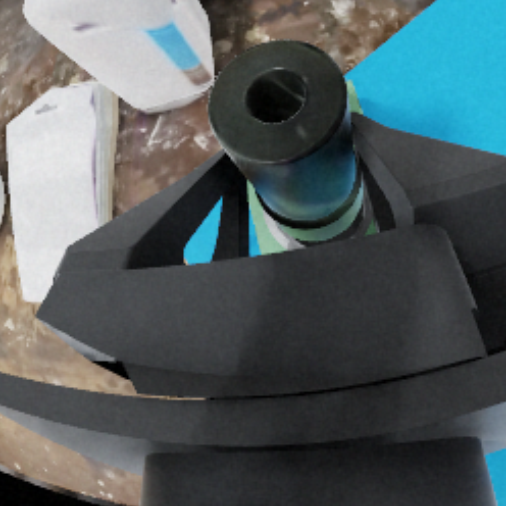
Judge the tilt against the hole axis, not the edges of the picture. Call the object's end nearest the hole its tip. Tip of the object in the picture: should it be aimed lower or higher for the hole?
higher
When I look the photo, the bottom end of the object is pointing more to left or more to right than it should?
right
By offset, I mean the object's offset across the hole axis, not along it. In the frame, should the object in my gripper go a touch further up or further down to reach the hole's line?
down
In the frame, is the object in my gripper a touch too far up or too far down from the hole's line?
up
